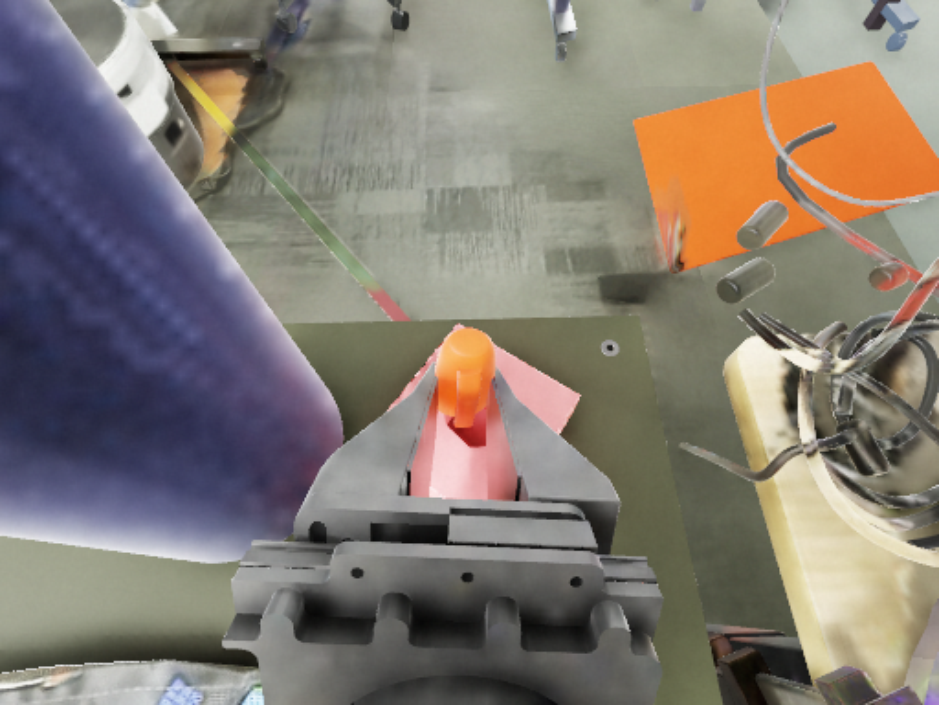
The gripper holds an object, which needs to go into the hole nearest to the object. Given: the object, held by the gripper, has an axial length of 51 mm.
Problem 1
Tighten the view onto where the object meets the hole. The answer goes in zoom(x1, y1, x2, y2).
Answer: zoom(370, 270, 580, 480)
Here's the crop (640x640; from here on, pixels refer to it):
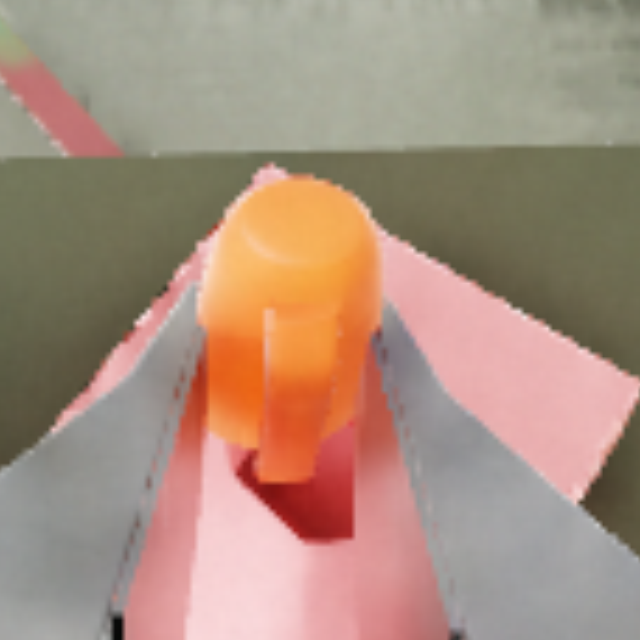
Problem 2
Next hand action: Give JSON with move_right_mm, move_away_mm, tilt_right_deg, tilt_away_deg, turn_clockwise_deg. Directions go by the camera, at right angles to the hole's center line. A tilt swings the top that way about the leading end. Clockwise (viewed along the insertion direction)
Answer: {"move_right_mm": 5.3, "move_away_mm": -5.1, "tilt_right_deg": -5, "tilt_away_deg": 2, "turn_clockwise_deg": 0}
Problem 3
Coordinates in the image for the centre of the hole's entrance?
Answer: [320, 450]
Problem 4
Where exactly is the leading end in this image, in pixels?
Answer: [278, 398]
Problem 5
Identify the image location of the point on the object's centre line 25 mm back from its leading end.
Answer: [289, 325]
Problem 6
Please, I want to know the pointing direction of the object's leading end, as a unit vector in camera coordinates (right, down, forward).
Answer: [-0.07, 0.43, 0.90]
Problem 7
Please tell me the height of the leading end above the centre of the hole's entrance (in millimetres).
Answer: 7
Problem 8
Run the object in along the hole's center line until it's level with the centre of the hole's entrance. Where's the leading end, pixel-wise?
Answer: [279, 417]
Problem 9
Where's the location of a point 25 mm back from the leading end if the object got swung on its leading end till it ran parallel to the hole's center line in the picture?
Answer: [271, 318]
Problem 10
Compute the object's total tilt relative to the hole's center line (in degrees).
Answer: 5
